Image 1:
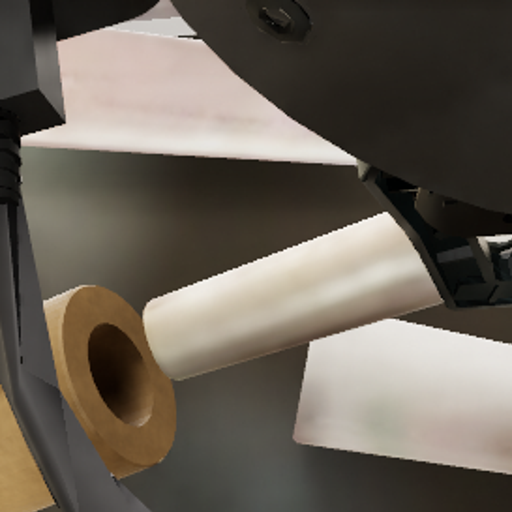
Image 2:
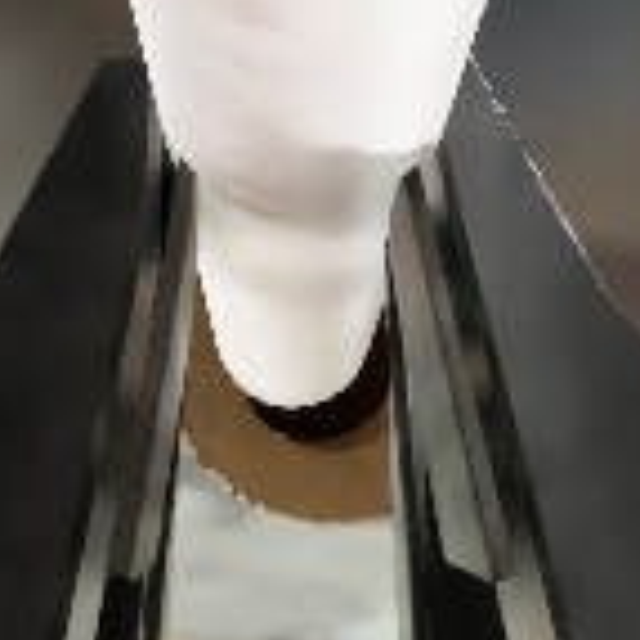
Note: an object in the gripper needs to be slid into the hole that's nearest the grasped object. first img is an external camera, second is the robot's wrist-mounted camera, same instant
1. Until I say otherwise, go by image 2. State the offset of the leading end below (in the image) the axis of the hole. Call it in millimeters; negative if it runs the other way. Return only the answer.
-1.9

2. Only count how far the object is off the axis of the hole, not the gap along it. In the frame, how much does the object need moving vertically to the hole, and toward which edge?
1.9 mm, toward the bottom edge

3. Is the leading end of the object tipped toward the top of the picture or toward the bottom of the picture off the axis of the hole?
down

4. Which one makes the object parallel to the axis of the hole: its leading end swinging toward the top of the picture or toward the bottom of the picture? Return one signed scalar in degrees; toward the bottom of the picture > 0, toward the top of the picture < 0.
-12.2

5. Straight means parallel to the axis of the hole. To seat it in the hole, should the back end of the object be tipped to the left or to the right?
right
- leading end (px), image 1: [159, 342]
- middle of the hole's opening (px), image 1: [120, 374]
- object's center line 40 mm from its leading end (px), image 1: [398, 262]
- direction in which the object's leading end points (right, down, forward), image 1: [-0.94, 0.31, 0.17]
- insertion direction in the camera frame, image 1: [-0.87, 0.33, 0.38]
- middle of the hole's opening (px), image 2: [331, 355]
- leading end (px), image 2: [293, 333]
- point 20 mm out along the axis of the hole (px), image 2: [350, 356]
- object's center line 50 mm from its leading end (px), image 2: [299, 173]
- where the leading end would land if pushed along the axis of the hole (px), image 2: [289, 334]
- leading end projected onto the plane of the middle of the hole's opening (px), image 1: [125, 356]

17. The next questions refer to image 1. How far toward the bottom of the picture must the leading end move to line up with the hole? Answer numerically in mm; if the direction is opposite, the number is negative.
2.4

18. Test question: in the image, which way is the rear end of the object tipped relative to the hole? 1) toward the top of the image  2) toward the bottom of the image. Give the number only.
2

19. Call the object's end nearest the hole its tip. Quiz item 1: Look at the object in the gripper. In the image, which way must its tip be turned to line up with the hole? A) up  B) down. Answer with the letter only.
B
